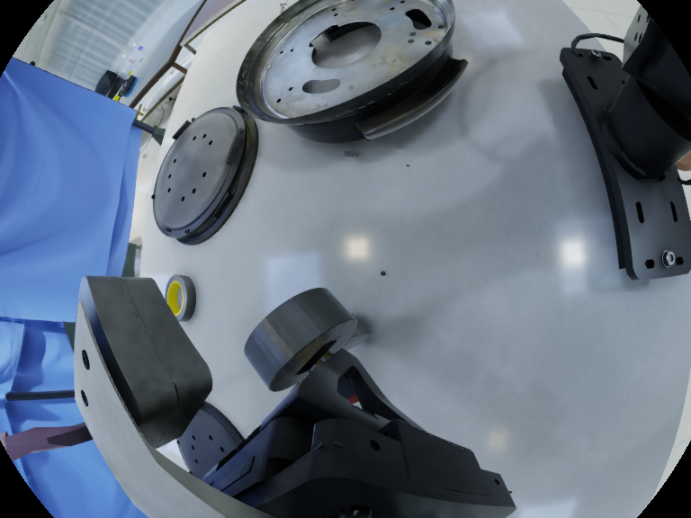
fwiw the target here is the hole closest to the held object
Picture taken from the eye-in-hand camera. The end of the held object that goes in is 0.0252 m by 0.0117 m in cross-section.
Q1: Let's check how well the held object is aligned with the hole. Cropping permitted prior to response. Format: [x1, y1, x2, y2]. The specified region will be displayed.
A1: [270, 310, 390, 430]
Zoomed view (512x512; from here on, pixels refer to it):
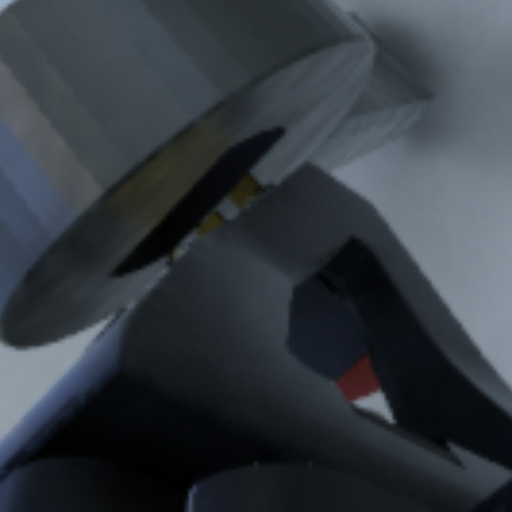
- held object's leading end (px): (205, 220)
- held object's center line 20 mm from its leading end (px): (312, 327)
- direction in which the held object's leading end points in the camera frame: [-0.71, -0.64, 0.30]
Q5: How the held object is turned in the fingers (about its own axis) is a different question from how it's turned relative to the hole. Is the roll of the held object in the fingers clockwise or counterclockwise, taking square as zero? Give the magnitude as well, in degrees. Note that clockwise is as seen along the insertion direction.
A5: counterclockwise, 7.7°
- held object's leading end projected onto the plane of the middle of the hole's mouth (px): (199, 213)
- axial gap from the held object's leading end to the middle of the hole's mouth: 1 mm
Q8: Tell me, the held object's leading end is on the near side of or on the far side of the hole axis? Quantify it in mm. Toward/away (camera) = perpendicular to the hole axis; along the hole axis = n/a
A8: Can't tell exactly from this view: probably between 1 mm to the far side and 12 mm to the far side. A closer look or another angle would help.
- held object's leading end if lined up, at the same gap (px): (204, 212)
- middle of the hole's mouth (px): (197, 205)
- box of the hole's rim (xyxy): [107, 127, 286, 277]
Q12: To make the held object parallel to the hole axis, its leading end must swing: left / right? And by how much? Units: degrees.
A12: right, 3.5°
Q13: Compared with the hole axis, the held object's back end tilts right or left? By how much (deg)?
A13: right, 3.5°
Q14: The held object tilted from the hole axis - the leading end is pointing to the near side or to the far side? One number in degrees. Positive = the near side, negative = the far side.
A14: +5.1
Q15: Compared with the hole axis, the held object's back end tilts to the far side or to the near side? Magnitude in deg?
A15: far side, 5.1°
